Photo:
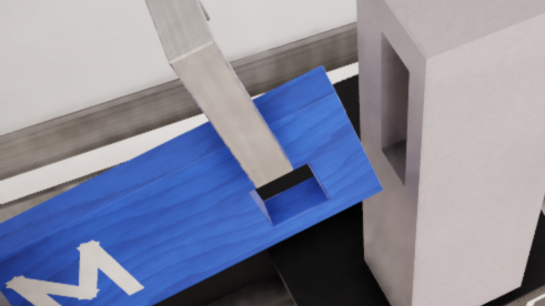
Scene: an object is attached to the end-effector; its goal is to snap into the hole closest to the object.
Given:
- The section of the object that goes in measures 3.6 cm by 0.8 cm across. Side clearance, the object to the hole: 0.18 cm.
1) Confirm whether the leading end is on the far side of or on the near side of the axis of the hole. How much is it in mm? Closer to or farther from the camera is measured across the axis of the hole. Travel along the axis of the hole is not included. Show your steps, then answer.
Leading end at [354, 131], hole at [393, 114]
Gap along the axis ≈ 9.2 mm
Pushed straight in, it lands at [394, 115]
Its miss has a component of 0.1 px to the near side
Scale that way ≈ 1.4 px/mm
Offset = 0.1 / 1.4 = 0.1 mm
Final answer: near side, 0.1 mm
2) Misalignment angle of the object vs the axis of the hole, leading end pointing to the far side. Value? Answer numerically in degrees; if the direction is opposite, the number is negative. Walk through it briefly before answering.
If it were straight, the object would be seen about 76° from end-on
It's seen about 90° from end-on
Its back end leans 90 - 76 = 14° to the far side, so its leading end points to the near side
Final answer: -14
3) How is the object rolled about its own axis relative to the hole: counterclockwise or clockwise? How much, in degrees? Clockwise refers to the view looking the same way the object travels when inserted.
counterclockwise, 5°
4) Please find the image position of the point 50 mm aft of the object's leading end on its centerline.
[134, 240]
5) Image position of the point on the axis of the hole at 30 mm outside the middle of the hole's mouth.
[260, 168]
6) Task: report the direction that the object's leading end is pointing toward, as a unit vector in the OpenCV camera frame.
[0.89, -0.45, 0.04]
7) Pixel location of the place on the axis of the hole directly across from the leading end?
[354, 130]
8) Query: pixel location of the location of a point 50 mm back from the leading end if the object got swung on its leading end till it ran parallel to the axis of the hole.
[119, 227]
